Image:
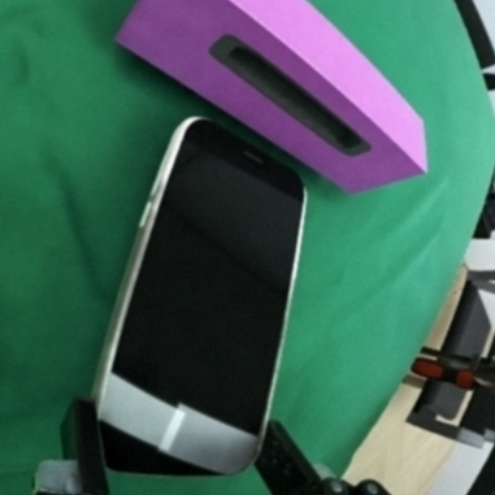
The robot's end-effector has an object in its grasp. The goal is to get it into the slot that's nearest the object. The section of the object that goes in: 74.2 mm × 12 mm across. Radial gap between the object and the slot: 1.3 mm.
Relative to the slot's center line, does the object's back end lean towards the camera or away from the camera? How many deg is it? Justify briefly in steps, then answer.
Leading end at (249, 148)
50 mm back along its center line: (224, 247)
If it were straight, that would be at (225, 247)
The difference has a component of 0.2 px towards the camera
At about 0.61 px/mm, that's 0.2 / 0.61 = 0.3 mm
Its back end leans asin(0.3 / 50) = 0° that way
So: 0°

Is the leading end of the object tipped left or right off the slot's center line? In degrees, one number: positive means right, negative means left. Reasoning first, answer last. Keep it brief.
Leading end at (249, 148)
50 mm back along its center line: (224, 247)
If it were straight, that would be at (225, 247)
The difference has a component of 0.6 px left
At about 2.39 px/mm, that's 0.6 / 2.39 = 0.3 mm
Its back end leans asin(0.3 / 50) = 0° that way
So: 0

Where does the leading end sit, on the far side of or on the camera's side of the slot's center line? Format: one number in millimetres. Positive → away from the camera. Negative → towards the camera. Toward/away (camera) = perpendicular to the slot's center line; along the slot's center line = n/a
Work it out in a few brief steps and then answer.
Leading end at (249, 148), slot at (299, 104)
Gap along the axis ≈ 9.8 mm
Pushed straight in, it lands at (253, 131)
Its miss has a component of 36.0 px away from the camera
Scale that way ≈ 1.3 px/mm
Offset = 36.0 / 1.3 = 27.7 mm
So: 27.7

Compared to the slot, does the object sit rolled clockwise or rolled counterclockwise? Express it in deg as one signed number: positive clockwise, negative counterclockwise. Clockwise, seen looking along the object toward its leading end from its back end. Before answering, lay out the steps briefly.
Across its leading end, its midline runs from (199, 117) to (293, 174)
Matched to the slot, that would run from (200, 117) to (292, 175)
So it's rolled about 1° counterclockwise
So: -1
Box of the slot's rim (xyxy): [224, 47, 359, 149]
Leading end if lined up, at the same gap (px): (296, 122)
